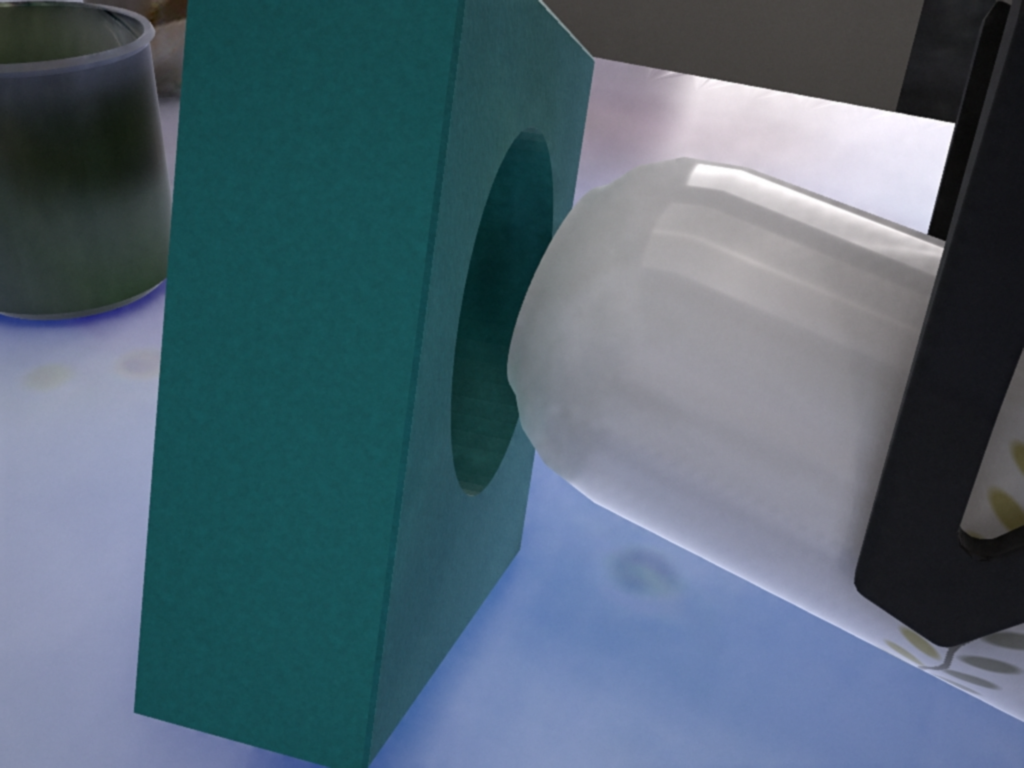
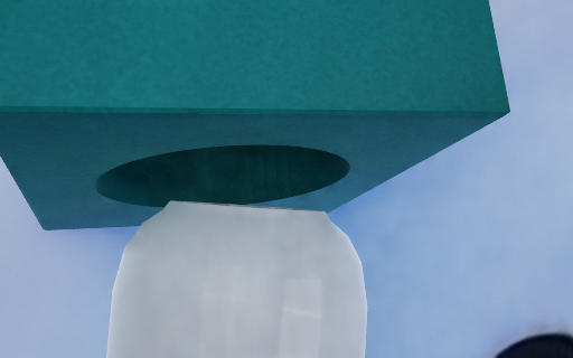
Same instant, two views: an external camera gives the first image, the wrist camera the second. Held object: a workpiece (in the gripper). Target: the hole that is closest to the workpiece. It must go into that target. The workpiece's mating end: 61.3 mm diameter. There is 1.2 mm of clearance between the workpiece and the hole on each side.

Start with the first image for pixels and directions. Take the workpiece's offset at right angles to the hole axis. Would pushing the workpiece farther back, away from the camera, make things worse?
Yes
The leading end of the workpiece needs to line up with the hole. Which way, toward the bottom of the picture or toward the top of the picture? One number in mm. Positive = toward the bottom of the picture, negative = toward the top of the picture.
+5.8
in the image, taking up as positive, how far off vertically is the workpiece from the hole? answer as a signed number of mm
+5.8 mm
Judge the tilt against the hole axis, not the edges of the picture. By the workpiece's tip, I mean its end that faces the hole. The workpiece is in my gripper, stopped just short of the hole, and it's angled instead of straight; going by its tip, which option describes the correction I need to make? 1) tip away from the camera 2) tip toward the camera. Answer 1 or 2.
2
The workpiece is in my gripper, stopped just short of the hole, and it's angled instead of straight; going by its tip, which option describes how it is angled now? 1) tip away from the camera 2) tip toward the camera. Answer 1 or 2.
1
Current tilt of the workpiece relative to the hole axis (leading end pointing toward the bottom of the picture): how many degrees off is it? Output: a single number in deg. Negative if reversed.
-14
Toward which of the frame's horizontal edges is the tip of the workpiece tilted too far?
Toward the top edge
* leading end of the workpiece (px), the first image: (559, 289)
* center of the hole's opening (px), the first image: (508, 315)
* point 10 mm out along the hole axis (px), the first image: (565, 324)
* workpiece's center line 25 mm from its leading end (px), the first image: (691, 347)
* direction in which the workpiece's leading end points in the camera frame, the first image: [-0.88, -0.42, 0.25]
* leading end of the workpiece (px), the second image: (248, 206)
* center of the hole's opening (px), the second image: (225, 182)
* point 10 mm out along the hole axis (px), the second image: (228, 220)
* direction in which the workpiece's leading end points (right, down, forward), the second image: [0.07, -1.00, 0.04]
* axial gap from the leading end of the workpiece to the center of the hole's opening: 7.5 mm
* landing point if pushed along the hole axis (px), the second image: (245, 176)
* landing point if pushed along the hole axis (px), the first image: (518, 283)
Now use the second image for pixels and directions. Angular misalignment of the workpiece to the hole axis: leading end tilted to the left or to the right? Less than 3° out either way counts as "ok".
right
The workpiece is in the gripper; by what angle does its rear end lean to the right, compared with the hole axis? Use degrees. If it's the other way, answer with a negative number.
-9
